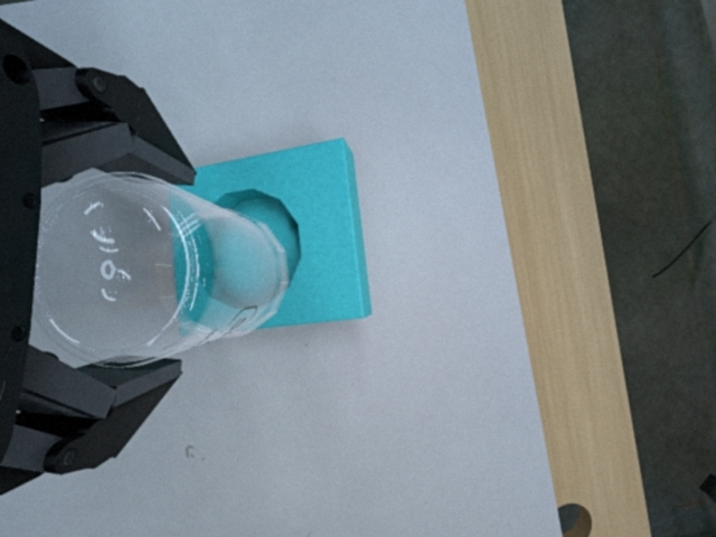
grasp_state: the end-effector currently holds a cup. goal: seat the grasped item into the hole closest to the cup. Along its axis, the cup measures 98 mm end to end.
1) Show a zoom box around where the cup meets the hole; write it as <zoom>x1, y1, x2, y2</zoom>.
<zoom>10, 60, 390, 440</zoom>
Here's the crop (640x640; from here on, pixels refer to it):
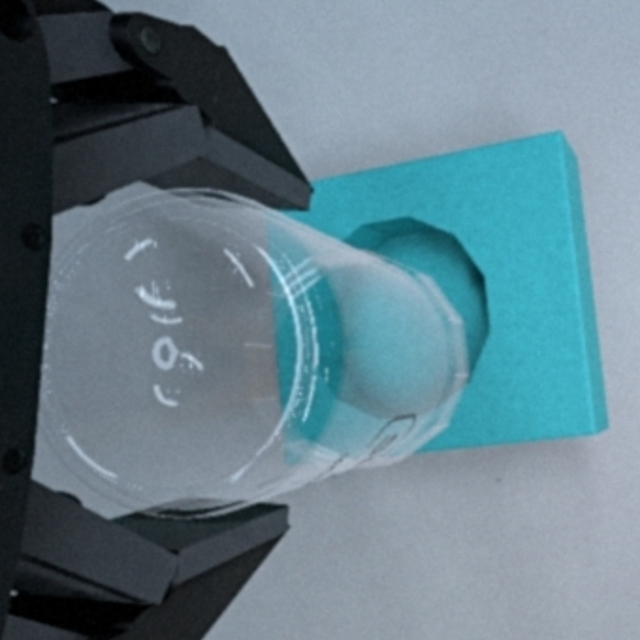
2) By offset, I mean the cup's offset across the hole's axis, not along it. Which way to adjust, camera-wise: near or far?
Near.
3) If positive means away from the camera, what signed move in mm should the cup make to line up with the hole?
-5 mm
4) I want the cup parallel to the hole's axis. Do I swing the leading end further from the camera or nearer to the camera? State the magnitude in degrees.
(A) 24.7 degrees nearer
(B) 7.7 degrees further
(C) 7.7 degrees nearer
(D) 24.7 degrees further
C
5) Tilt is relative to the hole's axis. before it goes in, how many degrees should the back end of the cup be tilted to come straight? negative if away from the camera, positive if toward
-7.7°
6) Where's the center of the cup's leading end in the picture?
(368, 360)
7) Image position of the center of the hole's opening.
(394, 317)
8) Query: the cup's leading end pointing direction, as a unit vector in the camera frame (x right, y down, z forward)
[0.07, 0.04, 1.00]
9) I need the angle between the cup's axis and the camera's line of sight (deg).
23.7
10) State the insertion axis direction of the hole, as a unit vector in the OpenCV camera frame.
[0.20, 0.04, 0.98]
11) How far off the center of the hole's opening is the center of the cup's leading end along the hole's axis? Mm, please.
6 mm
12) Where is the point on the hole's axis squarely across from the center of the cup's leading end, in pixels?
(386, 316)
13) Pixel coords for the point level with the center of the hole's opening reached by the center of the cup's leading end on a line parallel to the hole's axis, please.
(377, 361)
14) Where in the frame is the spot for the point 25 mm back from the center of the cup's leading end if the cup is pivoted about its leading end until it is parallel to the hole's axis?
(326, 358)
